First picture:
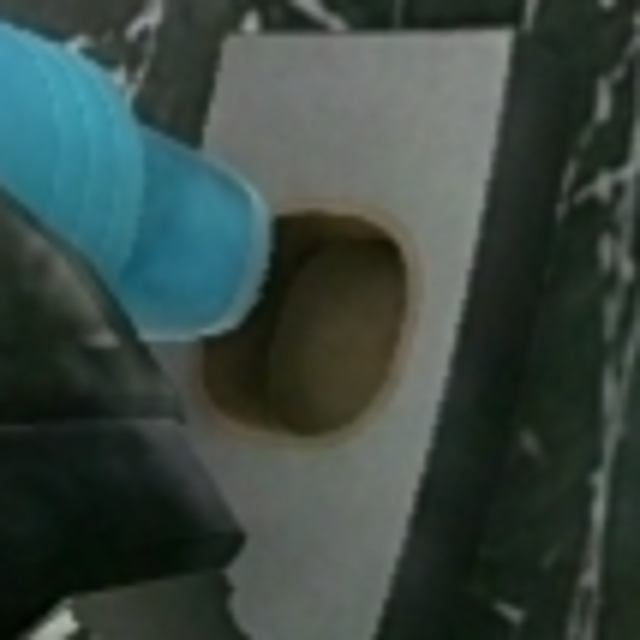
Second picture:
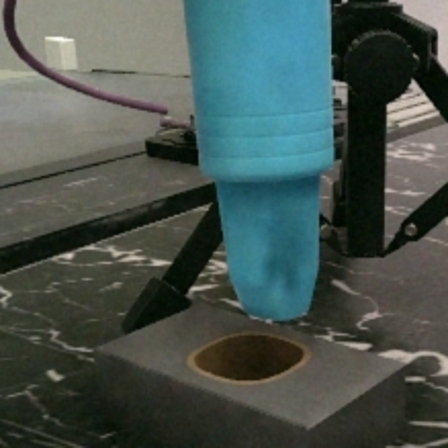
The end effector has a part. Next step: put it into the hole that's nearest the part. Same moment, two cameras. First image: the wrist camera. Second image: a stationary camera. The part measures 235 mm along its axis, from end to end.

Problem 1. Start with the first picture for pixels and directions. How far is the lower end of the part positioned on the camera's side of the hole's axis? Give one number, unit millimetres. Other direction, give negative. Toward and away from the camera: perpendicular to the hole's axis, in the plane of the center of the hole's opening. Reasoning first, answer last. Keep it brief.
The first picture: leading end at (218, 259), hole at (302, 322)
The second picture: leading end at (276, 311), hole at (249, 356)
Let g be the gap along the axis, d the offset away from the first picture's camera, and s the offset downward in the first picture
s ≈ -3.4 mm
In the first picture it looks 11.6 mm out along the axis: 0.52 g + 0.86 d + 0.01 s = 11.6
In the second picture it looks 11.2 mm out along the axis: 0.91 g + 0.25 d + 0.33 s = 11.2
Solving: g = 11.8 mm, d = 6.4 mm
Answer: -6.4

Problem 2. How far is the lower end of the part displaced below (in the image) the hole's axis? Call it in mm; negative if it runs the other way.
-3.4
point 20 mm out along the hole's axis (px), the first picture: (212, 292)
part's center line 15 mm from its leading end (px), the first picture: (141, 239)
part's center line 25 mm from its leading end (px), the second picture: (270, 213)
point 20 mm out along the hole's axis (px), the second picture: (246, 283)
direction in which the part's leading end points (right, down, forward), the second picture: [0.04, 0.93, 0.37]
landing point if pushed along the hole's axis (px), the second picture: (277, 353)
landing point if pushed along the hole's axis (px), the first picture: (270, 278)

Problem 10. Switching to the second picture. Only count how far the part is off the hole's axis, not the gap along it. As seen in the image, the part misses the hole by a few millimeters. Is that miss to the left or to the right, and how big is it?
To the right, 7.3 mm

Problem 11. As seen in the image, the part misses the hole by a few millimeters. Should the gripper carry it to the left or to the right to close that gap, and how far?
To the left, 7.3 mm
